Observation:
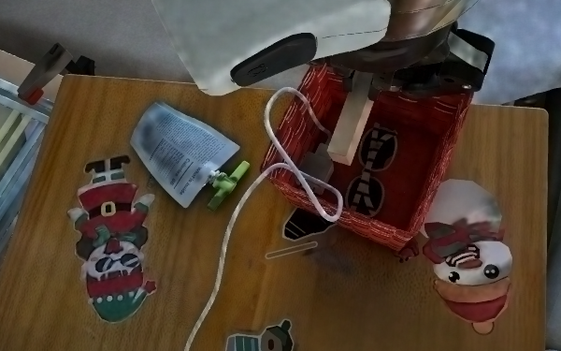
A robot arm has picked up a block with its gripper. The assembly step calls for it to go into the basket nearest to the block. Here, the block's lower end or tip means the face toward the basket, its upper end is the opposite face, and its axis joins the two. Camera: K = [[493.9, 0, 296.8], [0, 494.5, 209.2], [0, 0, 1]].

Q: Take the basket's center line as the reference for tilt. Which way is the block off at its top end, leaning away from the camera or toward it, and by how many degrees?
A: Toward the camera, 7°
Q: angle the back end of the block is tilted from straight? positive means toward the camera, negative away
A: +7°
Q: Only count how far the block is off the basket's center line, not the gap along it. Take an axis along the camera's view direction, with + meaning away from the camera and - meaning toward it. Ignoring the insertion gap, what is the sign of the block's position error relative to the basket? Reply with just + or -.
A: +
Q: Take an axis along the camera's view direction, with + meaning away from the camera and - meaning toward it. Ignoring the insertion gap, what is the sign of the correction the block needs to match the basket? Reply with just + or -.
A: -
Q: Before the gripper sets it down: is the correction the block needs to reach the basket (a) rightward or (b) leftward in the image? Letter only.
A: a
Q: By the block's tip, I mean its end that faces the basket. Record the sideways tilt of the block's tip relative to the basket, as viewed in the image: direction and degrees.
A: Right, 6°
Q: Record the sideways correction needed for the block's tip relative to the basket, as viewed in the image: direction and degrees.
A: Left, 6°
